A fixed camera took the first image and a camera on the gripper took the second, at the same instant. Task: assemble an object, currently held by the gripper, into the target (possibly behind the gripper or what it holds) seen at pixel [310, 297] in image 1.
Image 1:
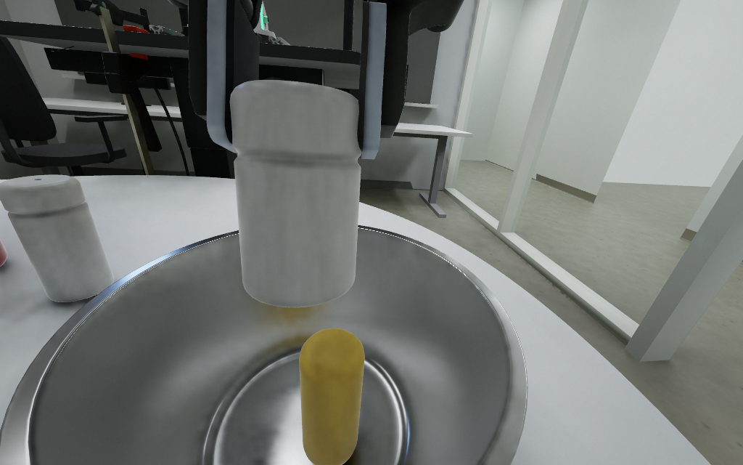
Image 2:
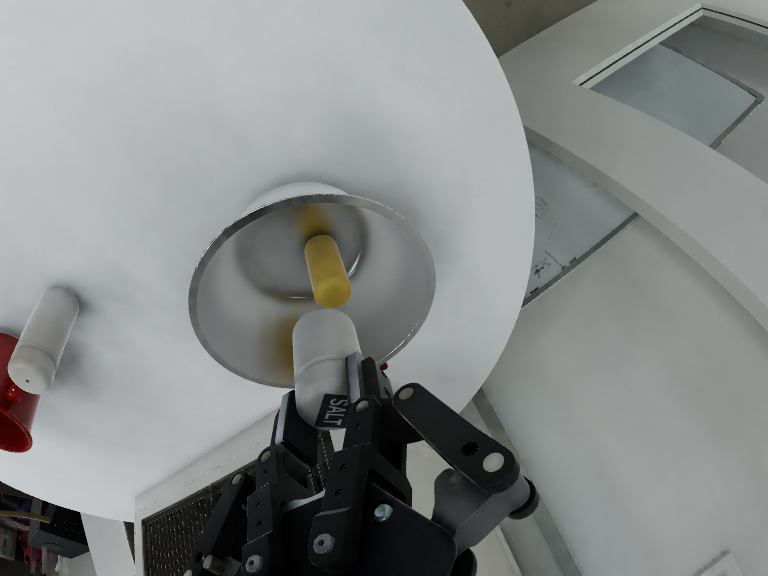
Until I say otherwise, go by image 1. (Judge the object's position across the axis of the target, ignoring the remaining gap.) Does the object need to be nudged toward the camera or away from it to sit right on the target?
Away from it
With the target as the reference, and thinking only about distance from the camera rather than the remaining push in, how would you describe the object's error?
Closer to the camera than the target
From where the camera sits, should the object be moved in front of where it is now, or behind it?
behind
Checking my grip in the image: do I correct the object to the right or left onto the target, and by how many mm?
Right, 3.1 mm
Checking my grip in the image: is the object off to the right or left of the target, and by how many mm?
Left, 3.1 mm
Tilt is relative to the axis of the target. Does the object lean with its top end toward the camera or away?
away
